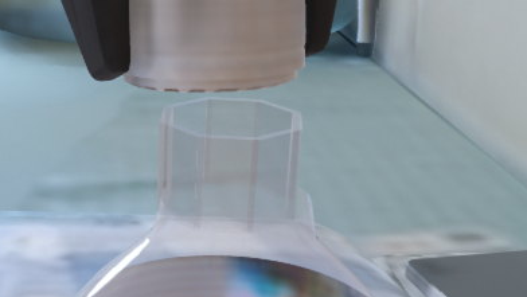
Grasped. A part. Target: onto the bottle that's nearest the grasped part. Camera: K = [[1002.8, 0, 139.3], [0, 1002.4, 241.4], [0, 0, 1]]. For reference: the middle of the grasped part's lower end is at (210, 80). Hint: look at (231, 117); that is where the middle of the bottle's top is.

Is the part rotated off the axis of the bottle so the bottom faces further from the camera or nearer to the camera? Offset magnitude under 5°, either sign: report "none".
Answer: nearer
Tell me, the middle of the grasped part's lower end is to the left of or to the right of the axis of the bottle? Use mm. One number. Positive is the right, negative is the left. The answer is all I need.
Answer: -4
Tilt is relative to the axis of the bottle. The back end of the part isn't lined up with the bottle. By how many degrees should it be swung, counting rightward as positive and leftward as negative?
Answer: +3.1°
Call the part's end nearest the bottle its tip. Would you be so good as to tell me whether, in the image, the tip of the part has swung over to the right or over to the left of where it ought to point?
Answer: It has swung 3.1° over to the right.
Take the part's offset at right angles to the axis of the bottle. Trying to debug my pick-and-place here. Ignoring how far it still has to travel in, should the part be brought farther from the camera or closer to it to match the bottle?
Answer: Farther
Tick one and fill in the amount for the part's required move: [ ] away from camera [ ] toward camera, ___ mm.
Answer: Away from camera, 2 mm
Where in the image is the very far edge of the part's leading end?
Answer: (211, 68)
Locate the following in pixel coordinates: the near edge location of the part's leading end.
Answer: (207, 93)
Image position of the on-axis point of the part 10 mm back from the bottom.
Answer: (209, 14)
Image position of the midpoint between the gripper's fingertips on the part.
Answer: (208, 68)
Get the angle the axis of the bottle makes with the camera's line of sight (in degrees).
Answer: 73.1°
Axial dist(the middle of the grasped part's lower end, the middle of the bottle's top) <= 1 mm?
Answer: no
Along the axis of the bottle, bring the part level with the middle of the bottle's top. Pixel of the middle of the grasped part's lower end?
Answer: (208, 120)
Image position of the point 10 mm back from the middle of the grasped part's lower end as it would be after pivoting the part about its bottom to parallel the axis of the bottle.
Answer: (212, 15)
